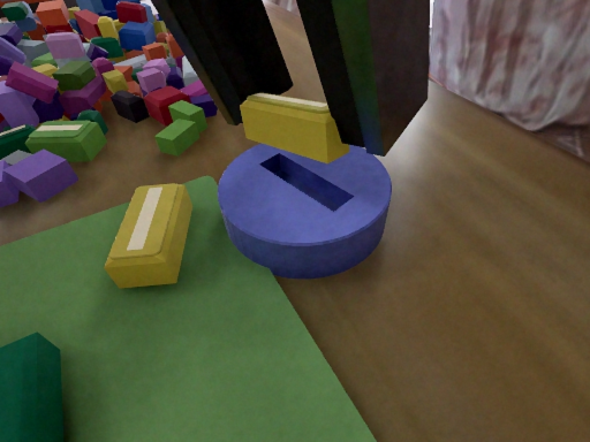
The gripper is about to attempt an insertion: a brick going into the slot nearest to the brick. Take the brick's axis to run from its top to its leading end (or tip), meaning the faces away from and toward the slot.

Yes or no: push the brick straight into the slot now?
No. Tilt the brick's top 4 degrees to the right and 11 degrees nearer to the camera, pivoting on its leading end. Move the brick 2.5 mm to the right and 4.7 mm further from the camera. Then push it straight in.
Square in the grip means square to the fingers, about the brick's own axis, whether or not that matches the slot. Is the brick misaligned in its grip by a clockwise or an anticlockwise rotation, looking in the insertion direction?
Clockwise
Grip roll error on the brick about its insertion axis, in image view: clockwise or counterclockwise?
clockwise
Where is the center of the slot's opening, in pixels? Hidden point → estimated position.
(303, 179)
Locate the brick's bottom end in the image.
(293, 144)
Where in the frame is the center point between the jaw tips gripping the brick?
(312, 109)
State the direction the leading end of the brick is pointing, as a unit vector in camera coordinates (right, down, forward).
[0.11, 0.82, 0.56]
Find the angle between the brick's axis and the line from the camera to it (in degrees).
69
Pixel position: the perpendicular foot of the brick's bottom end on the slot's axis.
(301, 134)
